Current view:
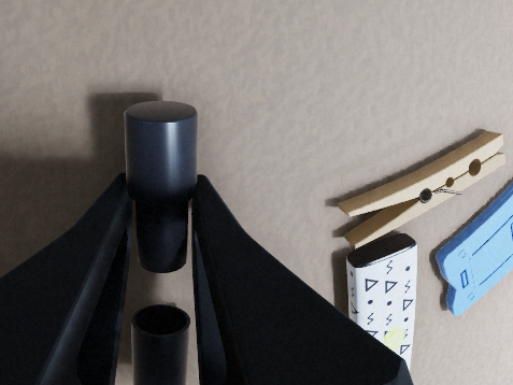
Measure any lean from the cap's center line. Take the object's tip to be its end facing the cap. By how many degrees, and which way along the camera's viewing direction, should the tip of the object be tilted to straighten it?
9° toward the camera
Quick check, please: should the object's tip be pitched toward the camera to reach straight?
Yes
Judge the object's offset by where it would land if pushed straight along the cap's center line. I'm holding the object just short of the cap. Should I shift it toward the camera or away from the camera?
I should shift it away from the camera.
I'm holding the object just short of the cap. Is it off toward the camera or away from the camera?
It's off toward the camera.
